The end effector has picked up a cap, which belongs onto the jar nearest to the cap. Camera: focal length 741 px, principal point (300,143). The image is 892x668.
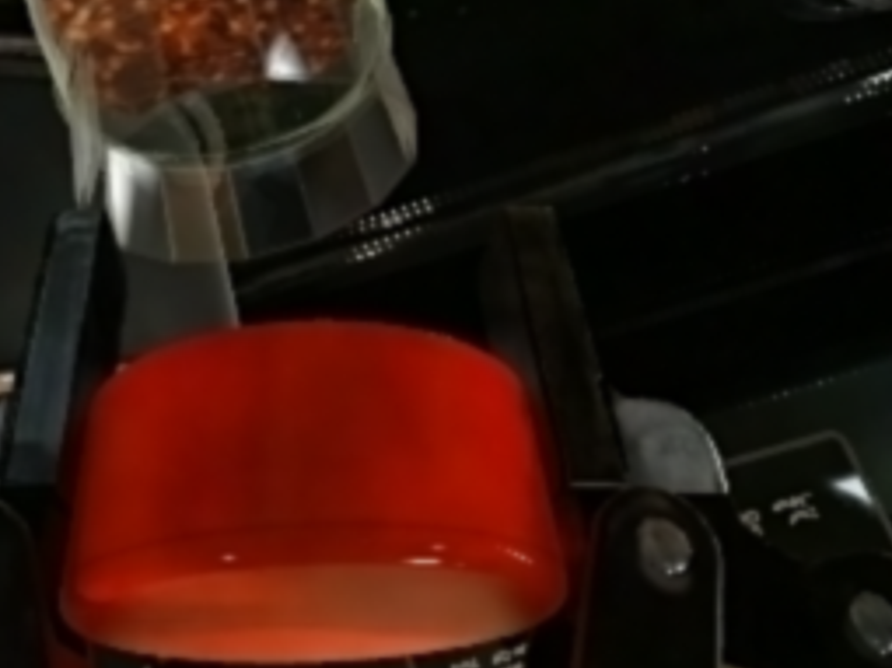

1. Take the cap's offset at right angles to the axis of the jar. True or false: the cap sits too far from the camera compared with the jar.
True

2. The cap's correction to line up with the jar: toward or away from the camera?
Toward

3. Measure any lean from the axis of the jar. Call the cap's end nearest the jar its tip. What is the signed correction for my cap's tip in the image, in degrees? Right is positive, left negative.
-11°

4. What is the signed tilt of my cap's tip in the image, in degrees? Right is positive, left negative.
11°

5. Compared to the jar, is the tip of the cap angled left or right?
Right.

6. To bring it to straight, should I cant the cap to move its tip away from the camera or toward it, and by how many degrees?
Tip toward the camera, 10°

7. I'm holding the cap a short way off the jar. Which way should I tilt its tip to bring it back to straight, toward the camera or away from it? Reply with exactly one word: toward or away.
toward

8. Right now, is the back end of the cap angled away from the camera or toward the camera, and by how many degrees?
Toward the camera, 10 degrees
